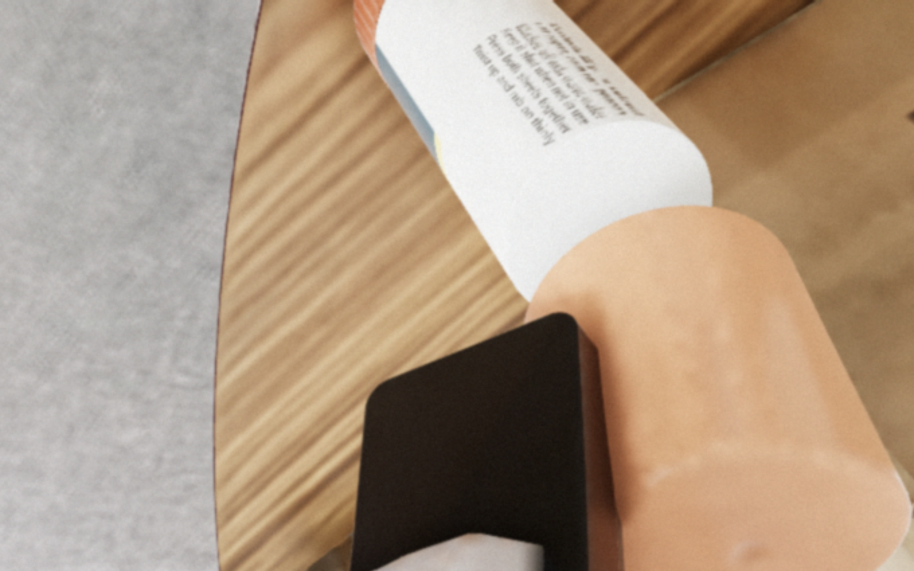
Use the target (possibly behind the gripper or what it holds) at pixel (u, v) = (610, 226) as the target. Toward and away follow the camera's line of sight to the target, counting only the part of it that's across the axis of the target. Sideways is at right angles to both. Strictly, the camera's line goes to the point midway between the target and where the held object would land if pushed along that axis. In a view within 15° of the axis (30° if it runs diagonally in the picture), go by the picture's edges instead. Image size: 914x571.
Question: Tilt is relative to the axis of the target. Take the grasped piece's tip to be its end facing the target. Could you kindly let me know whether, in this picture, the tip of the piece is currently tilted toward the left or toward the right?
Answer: The tip is tilted toward the right.
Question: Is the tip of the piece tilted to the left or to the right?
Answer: The tip is tilted to the right.
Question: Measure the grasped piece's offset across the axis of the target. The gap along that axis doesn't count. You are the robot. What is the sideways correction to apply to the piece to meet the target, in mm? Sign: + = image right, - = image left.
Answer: +2 mm
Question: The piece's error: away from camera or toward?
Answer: Toward the camera.
